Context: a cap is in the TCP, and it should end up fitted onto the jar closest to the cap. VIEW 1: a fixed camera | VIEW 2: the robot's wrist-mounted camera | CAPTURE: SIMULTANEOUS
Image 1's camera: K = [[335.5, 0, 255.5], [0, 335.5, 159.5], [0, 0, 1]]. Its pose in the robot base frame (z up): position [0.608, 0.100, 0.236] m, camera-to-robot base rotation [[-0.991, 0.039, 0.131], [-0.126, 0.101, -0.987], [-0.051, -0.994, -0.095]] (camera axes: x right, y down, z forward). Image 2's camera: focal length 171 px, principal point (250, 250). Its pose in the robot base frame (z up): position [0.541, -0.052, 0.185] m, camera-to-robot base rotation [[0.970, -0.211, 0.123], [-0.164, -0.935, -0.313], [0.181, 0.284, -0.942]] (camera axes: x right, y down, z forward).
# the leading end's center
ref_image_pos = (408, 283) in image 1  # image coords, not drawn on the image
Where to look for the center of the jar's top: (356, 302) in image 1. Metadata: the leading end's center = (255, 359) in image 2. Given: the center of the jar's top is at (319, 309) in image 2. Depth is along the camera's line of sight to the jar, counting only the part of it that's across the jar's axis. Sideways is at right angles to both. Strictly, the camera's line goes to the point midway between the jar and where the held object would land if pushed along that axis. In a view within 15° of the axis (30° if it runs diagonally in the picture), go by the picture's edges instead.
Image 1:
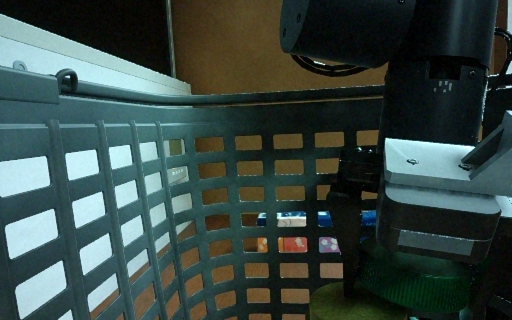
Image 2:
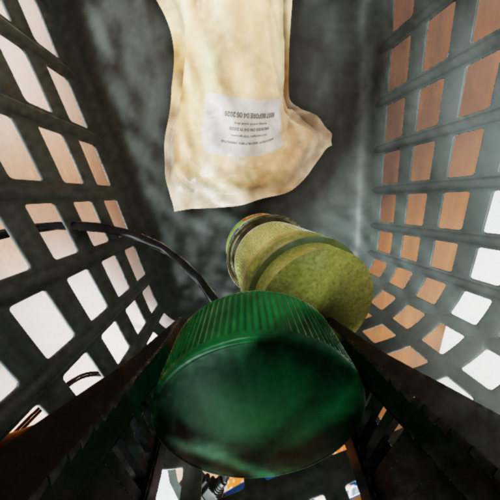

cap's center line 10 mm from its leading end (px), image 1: (410, 268)
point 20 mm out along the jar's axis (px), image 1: (355, 271)
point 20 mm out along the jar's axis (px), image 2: (350, 343)
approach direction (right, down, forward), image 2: [-0.18, -0.28, 0.94]
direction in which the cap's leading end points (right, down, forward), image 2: [-0.04, -0.31, 0.95]
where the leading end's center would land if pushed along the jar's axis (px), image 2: (251, 343)
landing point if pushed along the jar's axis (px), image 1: (408, 296)
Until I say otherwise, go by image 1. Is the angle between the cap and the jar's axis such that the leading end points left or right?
left
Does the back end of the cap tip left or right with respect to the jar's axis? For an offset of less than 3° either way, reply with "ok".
right
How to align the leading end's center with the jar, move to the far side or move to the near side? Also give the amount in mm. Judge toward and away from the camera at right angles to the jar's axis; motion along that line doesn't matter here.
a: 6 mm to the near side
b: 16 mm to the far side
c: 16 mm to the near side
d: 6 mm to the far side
c
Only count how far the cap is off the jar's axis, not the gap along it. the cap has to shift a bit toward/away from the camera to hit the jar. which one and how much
toward, 16 mm
